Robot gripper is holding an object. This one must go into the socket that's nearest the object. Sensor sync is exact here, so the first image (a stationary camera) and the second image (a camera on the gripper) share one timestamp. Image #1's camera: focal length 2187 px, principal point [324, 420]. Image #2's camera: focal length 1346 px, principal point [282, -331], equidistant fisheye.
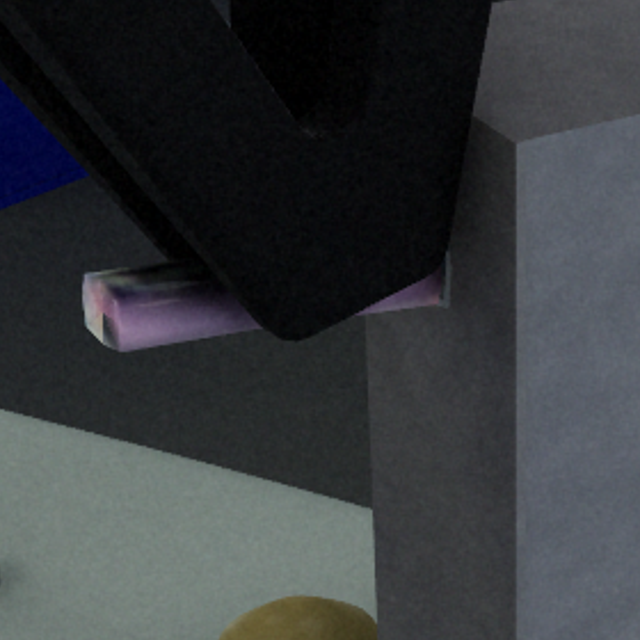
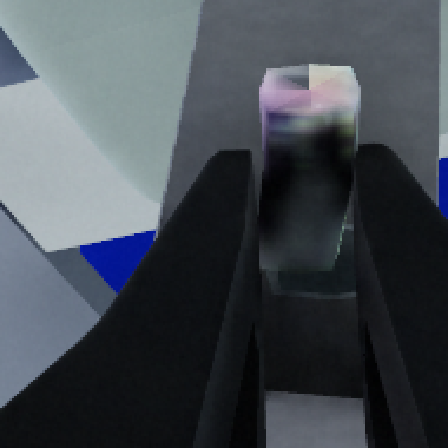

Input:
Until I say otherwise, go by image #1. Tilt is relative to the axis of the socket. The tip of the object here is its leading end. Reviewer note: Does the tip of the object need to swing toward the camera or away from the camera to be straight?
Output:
The tip needs to swing 3° toward the camera.

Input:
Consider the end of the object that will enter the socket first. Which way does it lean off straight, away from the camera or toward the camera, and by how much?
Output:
Away from the camera, 3°

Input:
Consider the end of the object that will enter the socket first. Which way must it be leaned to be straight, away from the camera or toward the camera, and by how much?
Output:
Toward the camera, 3°

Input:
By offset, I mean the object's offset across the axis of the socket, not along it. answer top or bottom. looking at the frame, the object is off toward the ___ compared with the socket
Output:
bottom

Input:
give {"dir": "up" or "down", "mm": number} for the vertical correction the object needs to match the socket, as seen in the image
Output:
{"dir": "up", "mm": 2}

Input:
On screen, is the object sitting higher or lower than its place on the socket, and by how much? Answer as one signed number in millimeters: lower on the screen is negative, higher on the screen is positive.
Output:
-2 mm

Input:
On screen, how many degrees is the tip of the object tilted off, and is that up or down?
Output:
5°, down

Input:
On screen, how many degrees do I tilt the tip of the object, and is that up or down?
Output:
5°, up

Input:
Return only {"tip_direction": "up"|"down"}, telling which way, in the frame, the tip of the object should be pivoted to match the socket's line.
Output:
{"tip_direction": "up"}

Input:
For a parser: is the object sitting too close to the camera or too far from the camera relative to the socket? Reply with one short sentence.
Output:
It is too close to the camera.

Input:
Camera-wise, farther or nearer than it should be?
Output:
Nearer
